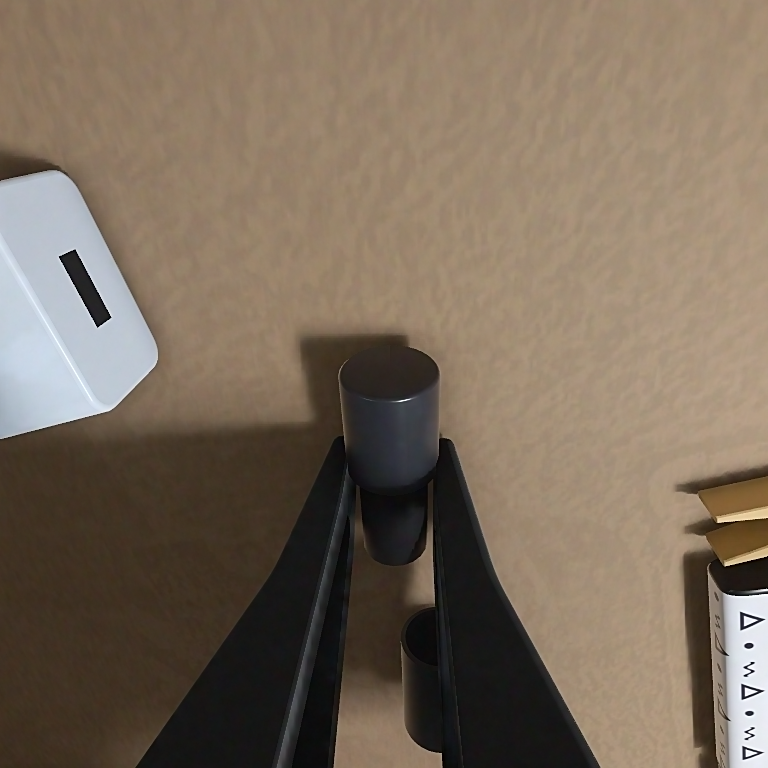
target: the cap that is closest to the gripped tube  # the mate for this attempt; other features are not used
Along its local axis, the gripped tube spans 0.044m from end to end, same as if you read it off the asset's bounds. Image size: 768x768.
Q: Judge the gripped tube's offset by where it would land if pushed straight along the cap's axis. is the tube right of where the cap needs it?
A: no
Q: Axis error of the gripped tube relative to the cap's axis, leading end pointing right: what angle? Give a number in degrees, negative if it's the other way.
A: -1
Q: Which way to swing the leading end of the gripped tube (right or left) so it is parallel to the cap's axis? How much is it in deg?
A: right, 1°
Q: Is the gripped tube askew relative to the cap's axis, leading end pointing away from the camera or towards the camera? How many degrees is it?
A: away, 8°
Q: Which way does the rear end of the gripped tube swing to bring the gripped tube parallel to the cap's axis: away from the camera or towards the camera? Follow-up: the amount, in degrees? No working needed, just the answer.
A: away, 8°
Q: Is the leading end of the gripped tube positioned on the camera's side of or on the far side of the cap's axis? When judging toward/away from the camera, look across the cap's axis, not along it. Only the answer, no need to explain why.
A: far side
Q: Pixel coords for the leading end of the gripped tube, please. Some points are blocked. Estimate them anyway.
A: (395, 540)
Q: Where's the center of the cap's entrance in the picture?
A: (439, 636)
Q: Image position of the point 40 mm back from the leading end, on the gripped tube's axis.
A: (389, 387)
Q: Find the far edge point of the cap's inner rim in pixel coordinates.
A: (437, 609)
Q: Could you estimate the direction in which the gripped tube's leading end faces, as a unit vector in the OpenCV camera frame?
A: [0.04, 0.82, 0.57]
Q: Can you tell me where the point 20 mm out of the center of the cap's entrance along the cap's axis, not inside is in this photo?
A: (439, 570)
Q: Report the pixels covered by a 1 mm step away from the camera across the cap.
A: 3.7
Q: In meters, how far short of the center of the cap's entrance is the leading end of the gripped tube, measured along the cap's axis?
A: 0.0251 m
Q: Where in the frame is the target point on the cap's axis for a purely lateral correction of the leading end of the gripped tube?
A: (439, 551)
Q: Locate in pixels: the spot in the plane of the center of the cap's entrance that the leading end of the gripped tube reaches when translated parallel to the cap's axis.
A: (398, 623)
